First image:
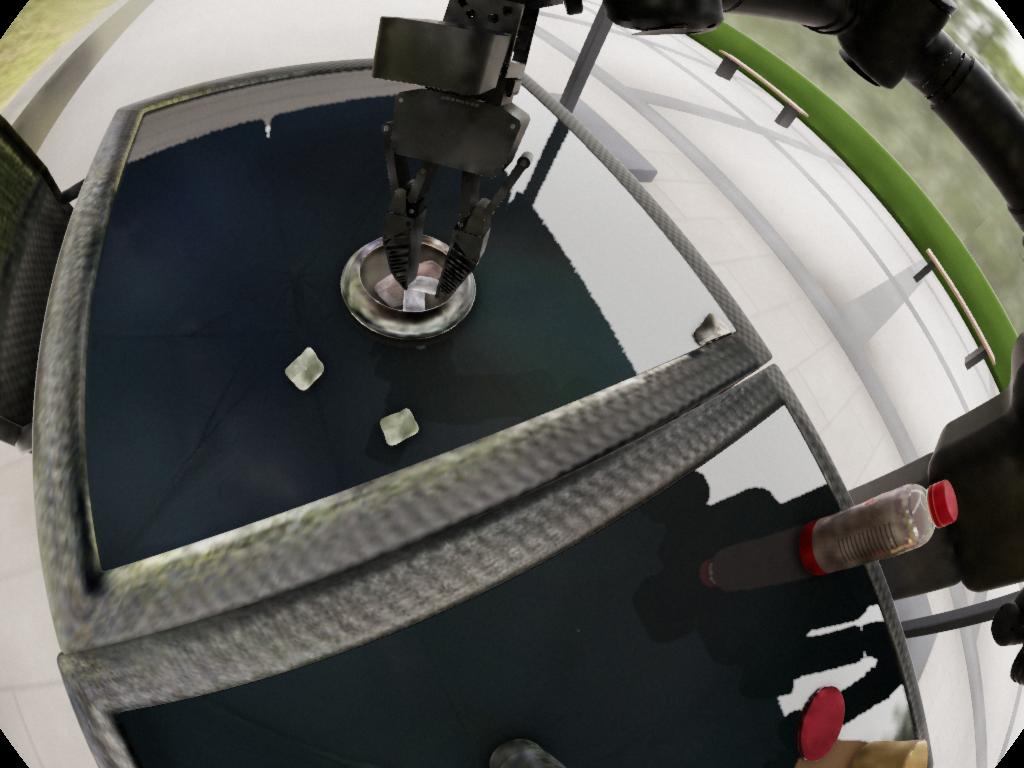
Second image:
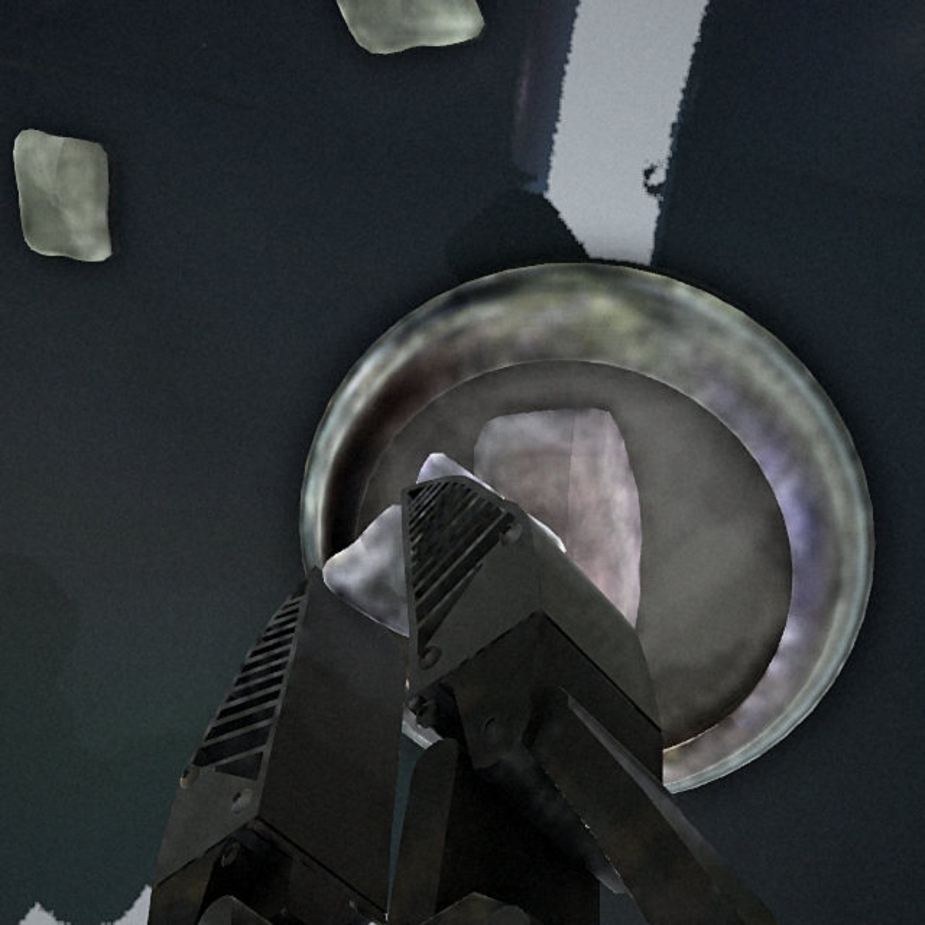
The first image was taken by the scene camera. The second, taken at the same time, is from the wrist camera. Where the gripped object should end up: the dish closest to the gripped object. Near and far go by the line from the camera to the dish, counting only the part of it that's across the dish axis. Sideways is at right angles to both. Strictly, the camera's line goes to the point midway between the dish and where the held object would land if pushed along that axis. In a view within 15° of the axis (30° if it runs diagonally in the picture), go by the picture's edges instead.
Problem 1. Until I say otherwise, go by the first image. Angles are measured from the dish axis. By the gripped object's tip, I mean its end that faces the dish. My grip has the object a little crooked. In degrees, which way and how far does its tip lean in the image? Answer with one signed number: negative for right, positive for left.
3°
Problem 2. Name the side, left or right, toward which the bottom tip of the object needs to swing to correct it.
right
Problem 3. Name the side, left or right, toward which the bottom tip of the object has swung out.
left
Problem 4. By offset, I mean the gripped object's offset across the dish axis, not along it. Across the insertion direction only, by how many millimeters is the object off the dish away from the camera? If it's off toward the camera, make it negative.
-25.0 mm
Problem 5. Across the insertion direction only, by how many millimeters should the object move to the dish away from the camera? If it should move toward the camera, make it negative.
+25.0 mm
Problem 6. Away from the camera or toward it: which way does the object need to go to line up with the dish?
away
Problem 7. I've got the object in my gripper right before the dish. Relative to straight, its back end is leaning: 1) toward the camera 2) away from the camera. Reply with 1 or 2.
2
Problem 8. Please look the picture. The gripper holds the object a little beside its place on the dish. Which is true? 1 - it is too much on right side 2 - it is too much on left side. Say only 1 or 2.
1
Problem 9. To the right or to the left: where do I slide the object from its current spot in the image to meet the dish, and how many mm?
To the left, 15.2 mm
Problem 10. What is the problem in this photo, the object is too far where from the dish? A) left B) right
B
